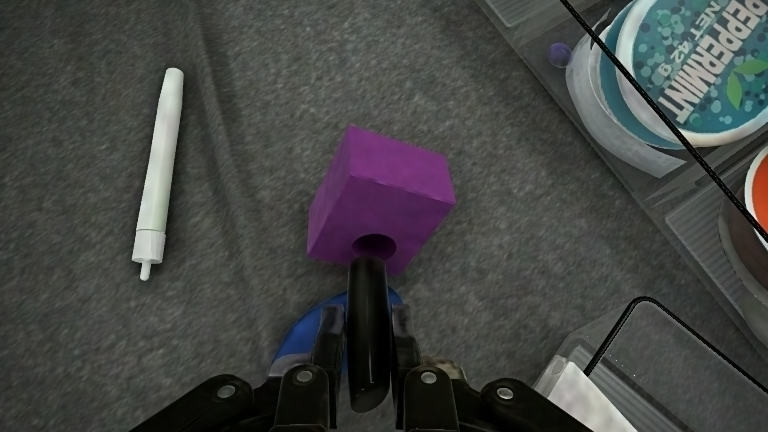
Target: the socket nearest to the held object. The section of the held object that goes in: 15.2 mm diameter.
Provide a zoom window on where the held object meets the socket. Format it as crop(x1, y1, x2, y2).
crop(210, 170, 460, 420)
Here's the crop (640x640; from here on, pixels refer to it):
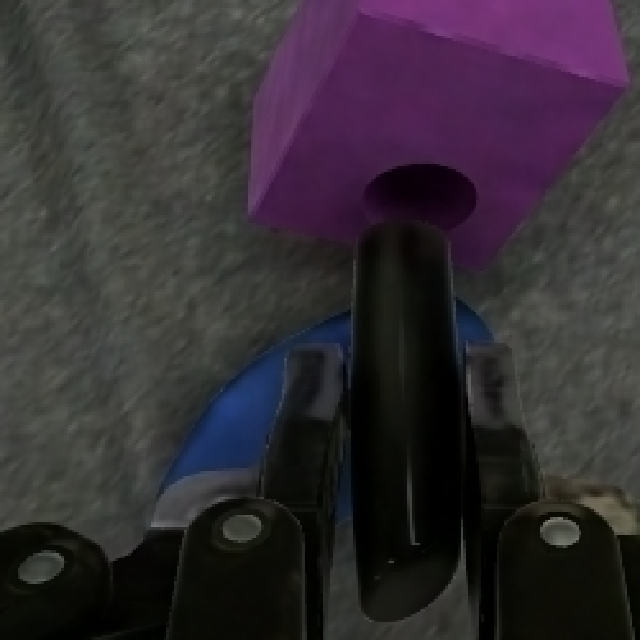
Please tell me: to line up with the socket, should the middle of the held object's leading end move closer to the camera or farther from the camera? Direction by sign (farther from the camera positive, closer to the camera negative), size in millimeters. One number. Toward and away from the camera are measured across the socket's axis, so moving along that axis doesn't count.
-2
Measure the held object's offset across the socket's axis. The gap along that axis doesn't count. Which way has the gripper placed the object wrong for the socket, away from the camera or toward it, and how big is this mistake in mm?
Away from the camera, 2 mm.
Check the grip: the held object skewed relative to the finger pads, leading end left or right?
Left
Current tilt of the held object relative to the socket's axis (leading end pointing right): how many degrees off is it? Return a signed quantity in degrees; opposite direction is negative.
2
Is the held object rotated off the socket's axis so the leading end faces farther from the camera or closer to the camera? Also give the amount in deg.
5° closer
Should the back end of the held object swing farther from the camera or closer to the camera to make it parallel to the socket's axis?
Closer
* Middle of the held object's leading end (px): (402, 242)
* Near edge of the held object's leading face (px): (400, 217)
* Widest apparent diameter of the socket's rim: 116 px
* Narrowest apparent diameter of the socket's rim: 72 px
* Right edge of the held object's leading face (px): (449, 241)
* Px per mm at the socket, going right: 6.5
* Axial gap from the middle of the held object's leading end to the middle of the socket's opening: 6 mm
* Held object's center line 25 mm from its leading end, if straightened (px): (410, 388)
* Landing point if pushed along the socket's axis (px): (400, 211)
